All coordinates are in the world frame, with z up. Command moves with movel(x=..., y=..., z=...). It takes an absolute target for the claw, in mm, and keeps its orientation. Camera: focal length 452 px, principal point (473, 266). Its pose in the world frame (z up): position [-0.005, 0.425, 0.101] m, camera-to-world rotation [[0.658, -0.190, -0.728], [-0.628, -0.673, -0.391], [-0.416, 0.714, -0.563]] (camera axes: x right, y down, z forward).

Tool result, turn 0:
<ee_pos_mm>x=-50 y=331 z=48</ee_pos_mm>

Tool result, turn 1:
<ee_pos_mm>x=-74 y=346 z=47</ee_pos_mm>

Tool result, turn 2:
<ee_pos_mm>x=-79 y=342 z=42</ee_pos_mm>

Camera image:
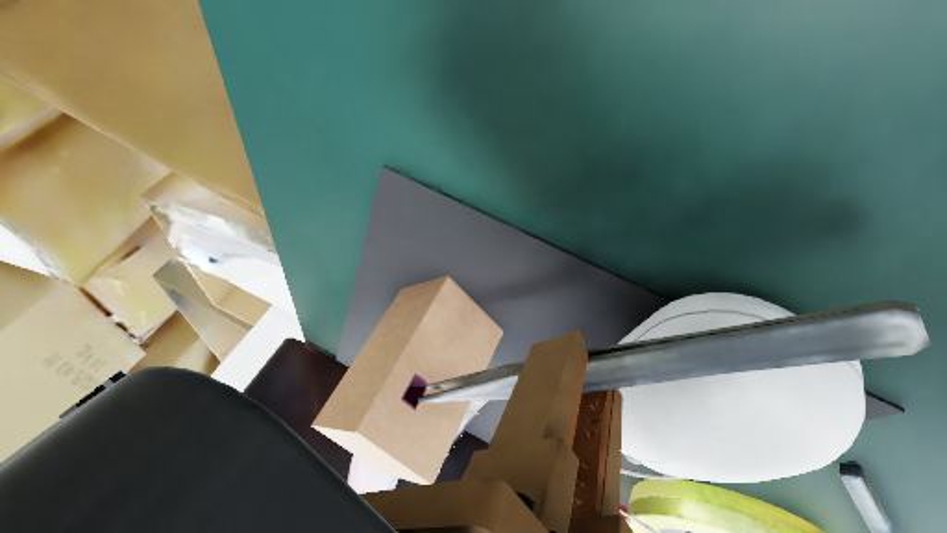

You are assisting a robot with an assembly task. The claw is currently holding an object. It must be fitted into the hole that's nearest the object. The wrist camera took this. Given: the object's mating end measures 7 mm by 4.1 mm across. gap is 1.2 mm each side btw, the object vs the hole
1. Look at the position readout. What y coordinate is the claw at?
342
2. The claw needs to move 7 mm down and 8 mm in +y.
movel(x=-79, y=350, z=35)
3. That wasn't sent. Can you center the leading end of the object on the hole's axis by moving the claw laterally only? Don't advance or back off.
movel(x=-79, y=342, z=42)
